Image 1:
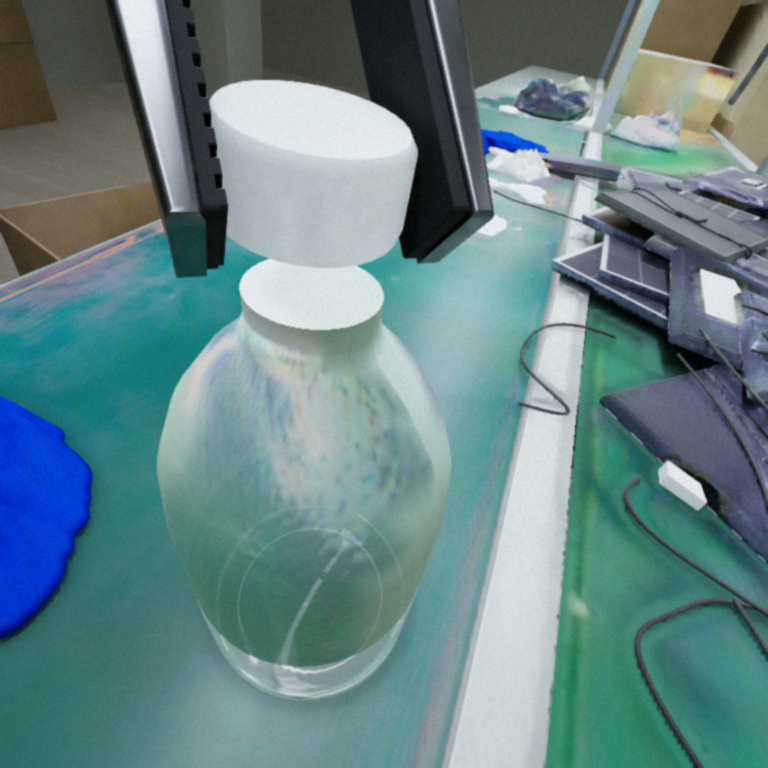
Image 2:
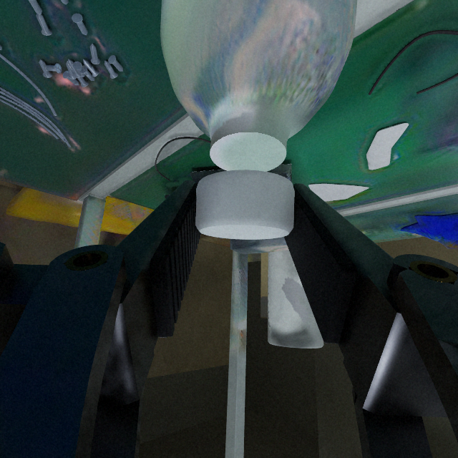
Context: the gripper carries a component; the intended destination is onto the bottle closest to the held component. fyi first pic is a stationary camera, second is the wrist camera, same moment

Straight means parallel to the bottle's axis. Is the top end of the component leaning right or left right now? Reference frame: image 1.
Right

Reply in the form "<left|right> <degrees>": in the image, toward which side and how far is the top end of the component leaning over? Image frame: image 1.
right 2.1

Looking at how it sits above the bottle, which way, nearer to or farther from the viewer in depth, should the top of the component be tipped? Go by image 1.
Away from the viewer

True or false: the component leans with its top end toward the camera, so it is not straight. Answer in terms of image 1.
True

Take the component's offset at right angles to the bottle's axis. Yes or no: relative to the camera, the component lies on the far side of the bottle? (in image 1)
Yes

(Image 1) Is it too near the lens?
No

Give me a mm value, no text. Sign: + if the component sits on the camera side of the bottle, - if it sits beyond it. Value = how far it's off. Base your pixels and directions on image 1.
-2

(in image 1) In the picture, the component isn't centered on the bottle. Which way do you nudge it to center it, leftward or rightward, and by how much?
Rightward, 1 mm

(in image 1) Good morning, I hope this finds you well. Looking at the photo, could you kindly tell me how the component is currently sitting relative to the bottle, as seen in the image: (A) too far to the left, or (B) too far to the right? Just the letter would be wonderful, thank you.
A
